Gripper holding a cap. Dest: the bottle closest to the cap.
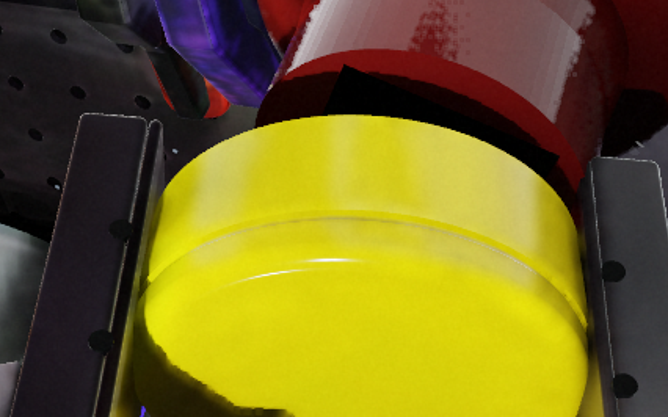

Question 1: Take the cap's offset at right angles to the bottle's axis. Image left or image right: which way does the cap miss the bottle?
Image left
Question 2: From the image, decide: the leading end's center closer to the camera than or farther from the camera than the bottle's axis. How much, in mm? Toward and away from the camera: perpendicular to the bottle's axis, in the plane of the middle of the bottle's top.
Farther, 3.9 mm
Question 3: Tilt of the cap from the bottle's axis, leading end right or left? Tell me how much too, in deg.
Left, 13°
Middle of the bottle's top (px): (415, 176)
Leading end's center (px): (362, 257)
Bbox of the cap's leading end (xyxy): [152, 114, 579, 371]
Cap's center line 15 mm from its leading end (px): (355, 400)
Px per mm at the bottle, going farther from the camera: 6.8
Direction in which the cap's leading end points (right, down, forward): [0.08, -0.71, 0.70]
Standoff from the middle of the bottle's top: 8.0 mm
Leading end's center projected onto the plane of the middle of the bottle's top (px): (385, 193)
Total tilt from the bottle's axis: 13°
